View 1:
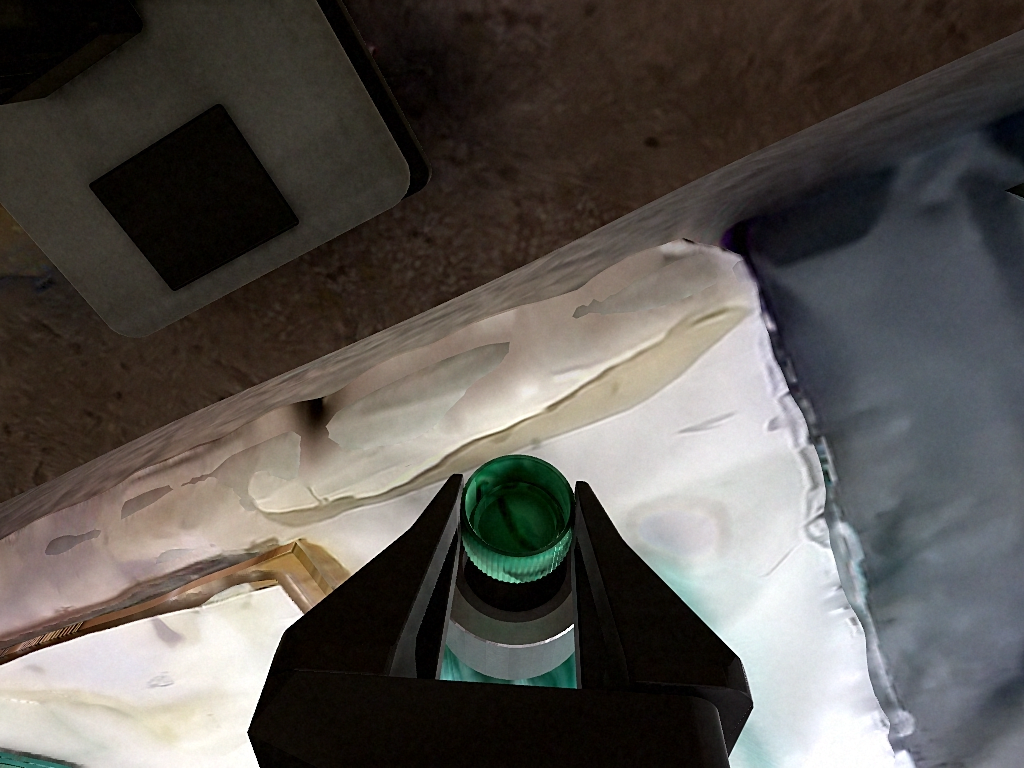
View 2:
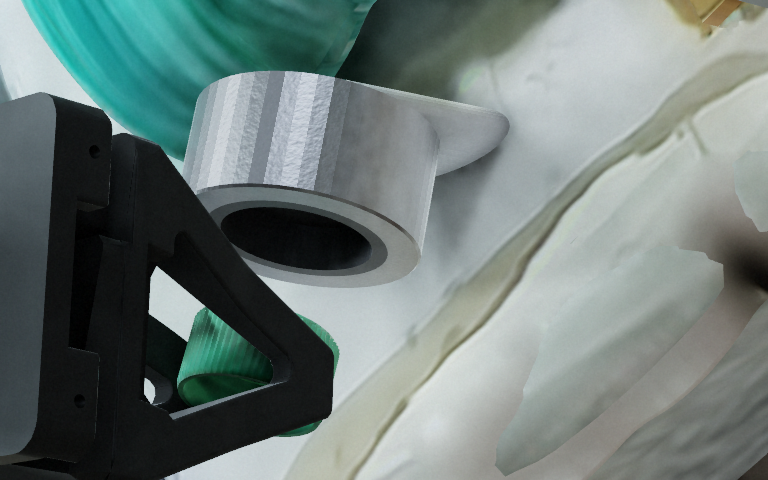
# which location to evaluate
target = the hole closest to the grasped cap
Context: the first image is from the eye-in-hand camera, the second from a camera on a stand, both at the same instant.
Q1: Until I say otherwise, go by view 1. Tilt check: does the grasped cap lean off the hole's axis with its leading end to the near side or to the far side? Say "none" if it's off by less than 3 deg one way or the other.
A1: far side
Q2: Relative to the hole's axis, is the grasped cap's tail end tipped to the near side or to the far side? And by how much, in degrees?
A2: 5 deg to the near side
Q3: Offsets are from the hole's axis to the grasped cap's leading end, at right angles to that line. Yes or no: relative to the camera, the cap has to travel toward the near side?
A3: No
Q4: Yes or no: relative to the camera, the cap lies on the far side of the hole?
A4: No
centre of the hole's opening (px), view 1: (514, 560)
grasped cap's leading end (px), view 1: (516, 531)
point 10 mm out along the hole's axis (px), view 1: (516, 544)
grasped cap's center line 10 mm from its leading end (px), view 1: (517, 515)
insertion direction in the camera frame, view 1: [-0.03, 0.69, 0.72]
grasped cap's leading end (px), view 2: (268, 333)
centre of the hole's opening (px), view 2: (296, 239)
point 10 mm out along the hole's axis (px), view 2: (288, 282)
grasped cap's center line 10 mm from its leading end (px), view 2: (256, 375)
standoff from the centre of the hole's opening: 23 mm
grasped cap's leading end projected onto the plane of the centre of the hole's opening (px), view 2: (287, 234)
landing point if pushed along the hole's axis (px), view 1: (513, 569)
